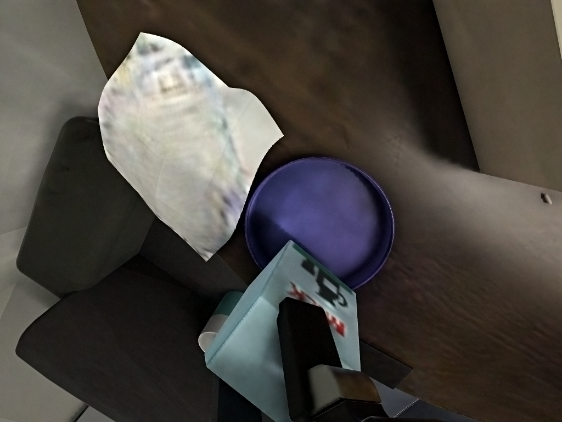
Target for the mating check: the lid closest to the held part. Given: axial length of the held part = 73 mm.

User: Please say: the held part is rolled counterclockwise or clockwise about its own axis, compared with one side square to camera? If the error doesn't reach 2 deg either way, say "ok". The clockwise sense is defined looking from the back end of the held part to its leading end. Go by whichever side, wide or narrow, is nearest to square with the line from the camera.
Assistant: Clockwise

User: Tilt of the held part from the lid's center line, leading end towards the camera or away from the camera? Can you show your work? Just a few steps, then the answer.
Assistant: Leading end at [299, 289]
50 mm back along its center line: [276, 358]
If it were straight, that would be at [289, 357]
The difference has a component of 3.5 px away from the camera
At about 1.76 px/mm, that's 3.5 / 1.76 = 2.0 mm
Its back end leans asin(2.0 / 50) = 2° that way, so its leading end points towards the camera
=> Towards

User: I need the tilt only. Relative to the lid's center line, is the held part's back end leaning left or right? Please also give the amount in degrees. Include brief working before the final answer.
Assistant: Leading end at [299, 289]
50 mm back along its center line: [276, 358]
If it were straight, that would be at [289, 357]
The difference has a component of 13.5 px left
At about 2.28 px/mm, that's 13.5 / 2.28 = 5.9 mm
Its back end leans asin(5.9 / 50) = 7° that way, so its leading end points right
=> Left, 7 deg

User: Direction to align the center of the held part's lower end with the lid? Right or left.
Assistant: Right

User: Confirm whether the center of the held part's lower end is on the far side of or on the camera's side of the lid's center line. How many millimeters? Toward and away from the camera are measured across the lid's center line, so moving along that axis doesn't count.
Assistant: Far side, 34.0 mm

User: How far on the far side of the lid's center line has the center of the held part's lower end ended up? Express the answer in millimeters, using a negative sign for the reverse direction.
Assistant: 34.0

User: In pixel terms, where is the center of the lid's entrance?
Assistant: [315, 233]

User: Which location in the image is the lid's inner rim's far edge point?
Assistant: [309, 294]

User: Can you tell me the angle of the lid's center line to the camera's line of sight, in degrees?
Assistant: 22 deg

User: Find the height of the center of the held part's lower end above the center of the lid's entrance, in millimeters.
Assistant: 13.1 mm

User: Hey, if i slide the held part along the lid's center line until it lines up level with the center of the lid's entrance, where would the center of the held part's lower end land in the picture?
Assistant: [300, 278]
